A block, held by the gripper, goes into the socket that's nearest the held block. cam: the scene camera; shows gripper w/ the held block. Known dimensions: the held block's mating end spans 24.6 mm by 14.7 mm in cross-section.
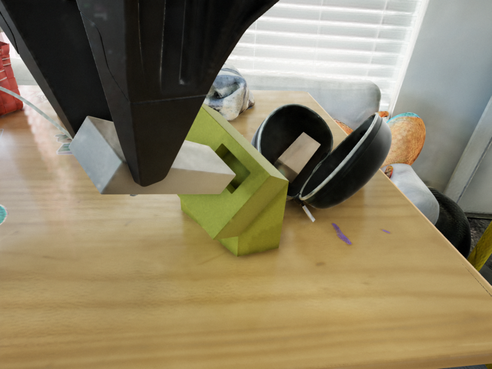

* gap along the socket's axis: 0.012 m
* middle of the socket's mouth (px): (226,168)
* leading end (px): (214,169)
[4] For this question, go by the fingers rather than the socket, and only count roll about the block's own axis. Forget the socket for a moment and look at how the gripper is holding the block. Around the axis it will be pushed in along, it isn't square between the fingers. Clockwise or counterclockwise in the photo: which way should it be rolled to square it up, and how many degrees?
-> counterclockwise, 19.7 degrees
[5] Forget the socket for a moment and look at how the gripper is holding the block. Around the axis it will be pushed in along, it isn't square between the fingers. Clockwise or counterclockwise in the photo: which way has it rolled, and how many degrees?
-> clockwise, 19.7 degrees
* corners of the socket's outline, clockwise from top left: (221,142), (250,172), (231,194), (204,164)
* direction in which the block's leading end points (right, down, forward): [0.45, 0.02, 0.89]
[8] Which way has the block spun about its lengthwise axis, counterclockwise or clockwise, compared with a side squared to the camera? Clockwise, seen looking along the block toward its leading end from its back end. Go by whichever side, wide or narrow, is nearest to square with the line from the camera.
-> clockwise
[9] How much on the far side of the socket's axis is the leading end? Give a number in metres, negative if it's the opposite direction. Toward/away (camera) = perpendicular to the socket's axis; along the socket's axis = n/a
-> 0.000
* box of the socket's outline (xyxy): [204, 142, 250, 194]
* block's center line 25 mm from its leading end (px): (186,166)
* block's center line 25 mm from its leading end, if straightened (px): (187,163)
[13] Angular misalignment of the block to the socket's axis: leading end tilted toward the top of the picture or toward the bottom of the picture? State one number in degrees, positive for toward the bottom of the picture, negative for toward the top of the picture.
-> -3.5
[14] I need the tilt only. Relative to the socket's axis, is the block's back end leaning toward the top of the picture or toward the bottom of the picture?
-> down
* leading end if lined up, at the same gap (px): (216,165)
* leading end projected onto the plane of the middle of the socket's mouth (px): (225,172)
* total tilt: 3.5°
